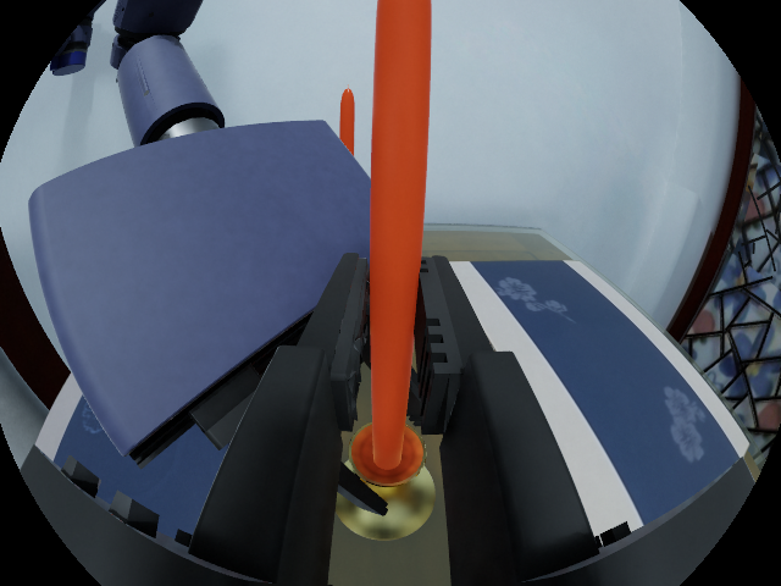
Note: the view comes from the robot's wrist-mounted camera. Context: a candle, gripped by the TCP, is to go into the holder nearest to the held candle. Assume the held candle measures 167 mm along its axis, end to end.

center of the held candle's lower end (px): (387, 458)
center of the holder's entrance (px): (387, 450)
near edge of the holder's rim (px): (384, 482)
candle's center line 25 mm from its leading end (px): (388, 428)
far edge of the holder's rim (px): (389, 422)
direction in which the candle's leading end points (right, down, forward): [-0.03, 0.87, 0.50]
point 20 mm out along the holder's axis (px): (389, 429)
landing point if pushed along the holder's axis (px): (386, 462)
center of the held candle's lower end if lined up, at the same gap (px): (387, 447)
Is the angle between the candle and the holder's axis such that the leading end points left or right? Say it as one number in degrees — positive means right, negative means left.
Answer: 1
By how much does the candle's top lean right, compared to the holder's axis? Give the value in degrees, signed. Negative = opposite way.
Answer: -1
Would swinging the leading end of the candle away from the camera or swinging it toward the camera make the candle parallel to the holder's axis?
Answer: away
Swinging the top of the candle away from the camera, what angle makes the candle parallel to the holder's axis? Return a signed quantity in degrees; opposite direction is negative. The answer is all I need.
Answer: -3
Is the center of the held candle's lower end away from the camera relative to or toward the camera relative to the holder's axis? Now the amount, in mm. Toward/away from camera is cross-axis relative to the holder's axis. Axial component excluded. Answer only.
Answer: 5.7 mm toward
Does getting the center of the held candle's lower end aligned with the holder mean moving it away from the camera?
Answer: yes
